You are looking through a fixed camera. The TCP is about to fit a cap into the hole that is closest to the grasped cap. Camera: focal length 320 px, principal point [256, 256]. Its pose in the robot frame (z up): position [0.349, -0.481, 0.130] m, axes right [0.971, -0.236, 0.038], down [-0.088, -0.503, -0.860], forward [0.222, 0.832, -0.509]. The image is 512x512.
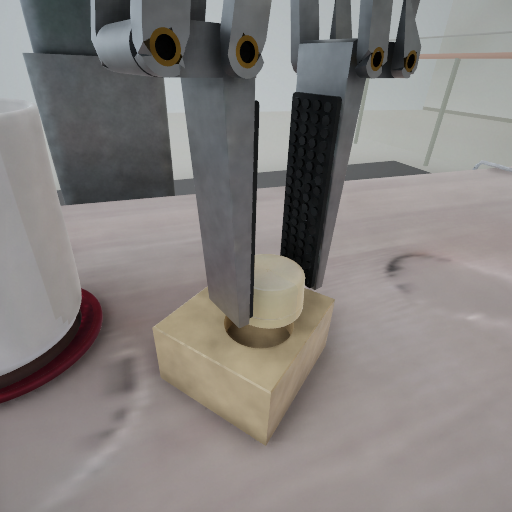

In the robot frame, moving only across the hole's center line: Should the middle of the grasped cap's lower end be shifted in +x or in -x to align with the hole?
-x

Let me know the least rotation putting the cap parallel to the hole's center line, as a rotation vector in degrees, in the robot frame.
[0, 0, 0]

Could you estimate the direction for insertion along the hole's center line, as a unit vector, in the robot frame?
[0.00, 0.00, -1.00]

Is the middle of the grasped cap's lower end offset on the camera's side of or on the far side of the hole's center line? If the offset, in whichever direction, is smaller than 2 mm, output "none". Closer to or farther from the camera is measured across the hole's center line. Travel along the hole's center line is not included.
none

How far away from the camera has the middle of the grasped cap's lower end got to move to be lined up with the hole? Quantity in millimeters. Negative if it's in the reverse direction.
0.9

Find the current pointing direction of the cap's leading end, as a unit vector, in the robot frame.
[0.01, 0.00, -1.00]

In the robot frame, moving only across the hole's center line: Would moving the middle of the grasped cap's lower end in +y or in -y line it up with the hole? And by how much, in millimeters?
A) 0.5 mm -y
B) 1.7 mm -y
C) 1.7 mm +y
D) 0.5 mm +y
C

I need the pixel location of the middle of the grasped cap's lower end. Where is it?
[266, 304]

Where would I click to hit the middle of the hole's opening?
[258, 322]

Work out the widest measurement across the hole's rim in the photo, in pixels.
70

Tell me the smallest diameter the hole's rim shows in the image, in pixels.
48

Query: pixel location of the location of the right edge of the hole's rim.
[293, 324]

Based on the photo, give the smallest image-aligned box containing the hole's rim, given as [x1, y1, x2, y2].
[224, 300, 293, 348]

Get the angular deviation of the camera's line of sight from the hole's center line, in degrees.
48

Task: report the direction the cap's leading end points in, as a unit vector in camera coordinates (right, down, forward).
[-0.03, 0.86, 0.51]

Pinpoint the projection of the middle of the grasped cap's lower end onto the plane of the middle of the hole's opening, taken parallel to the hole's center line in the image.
[265, 323]

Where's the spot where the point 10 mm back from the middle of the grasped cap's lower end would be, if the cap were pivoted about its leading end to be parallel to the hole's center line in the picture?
[268, 285]

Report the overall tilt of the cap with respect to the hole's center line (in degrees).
0
